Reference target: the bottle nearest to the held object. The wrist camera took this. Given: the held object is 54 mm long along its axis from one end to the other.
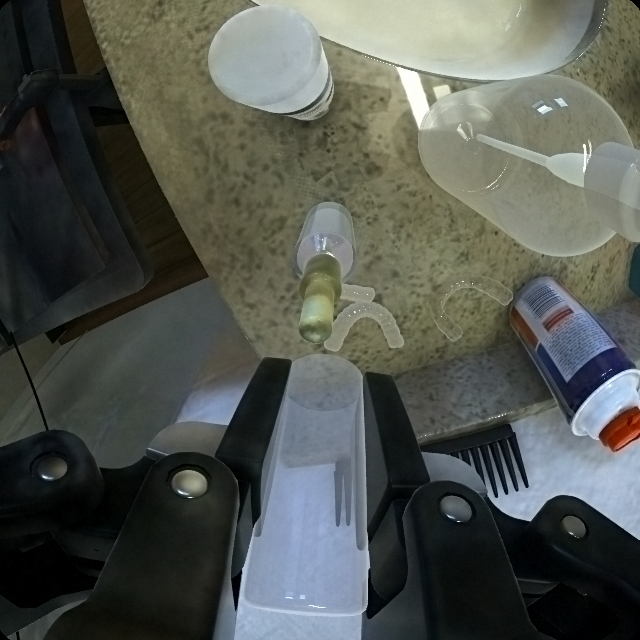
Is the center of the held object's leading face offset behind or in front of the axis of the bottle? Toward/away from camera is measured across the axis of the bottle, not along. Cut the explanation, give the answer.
In front
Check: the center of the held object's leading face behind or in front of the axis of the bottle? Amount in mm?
7 mm in front
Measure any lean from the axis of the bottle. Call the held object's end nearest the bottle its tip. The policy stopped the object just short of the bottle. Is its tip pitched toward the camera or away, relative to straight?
Its tip is pitched away from the camera.
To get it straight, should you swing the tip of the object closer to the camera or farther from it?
closer
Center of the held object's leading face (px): (322, 385)
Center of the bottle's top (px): (315, 331)
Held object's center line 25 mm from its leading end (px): (315, 469)
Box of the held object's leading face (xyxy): [282, 353, 363, 411]
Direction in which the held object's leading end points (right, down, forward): [0.06, -0.54, 0.84]
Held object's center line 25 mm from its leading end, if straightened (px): (314, 471)
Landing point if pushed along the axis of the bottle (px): (328, 316)
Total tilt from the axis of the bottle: 2°
